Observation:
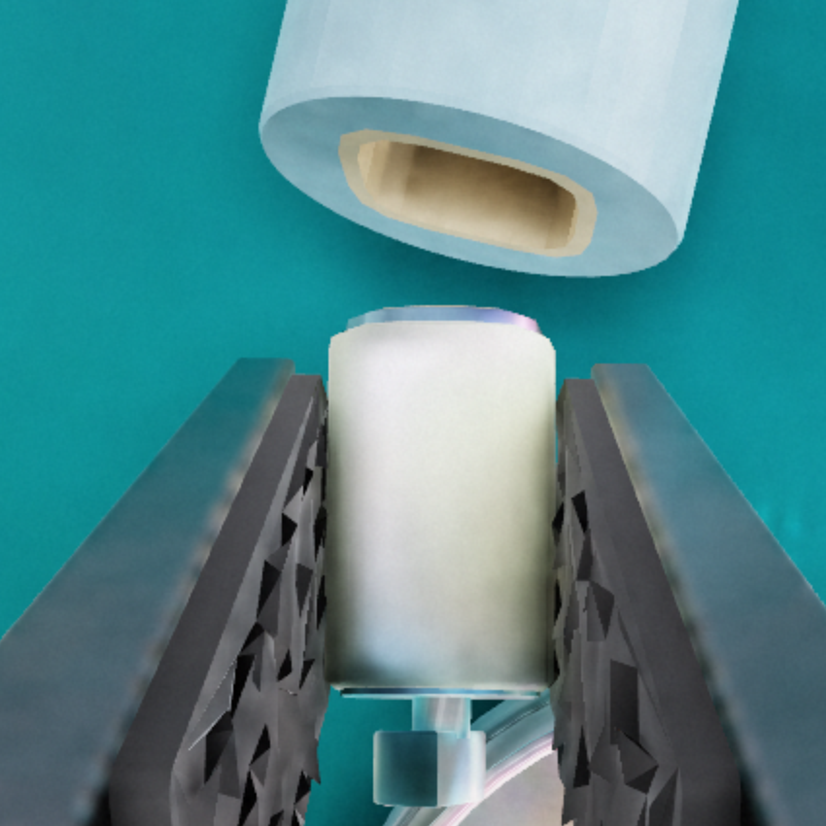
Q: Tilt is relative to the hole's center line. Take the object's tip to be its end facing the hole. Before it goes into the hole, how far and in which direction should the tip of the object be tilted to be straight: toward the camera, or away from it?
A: 5° toward the camera

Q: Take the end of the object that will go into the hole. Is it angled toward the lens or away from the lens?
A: Away from the lens

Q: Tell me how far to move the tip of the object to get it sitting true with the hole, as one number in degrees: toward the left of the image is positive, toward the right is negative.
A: -12°

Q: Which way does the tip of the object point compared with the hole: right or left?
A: Left

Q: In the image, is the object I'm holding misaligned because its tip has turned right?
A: No

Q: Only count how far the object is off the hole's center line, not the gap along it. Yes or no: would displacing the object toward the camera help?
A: No
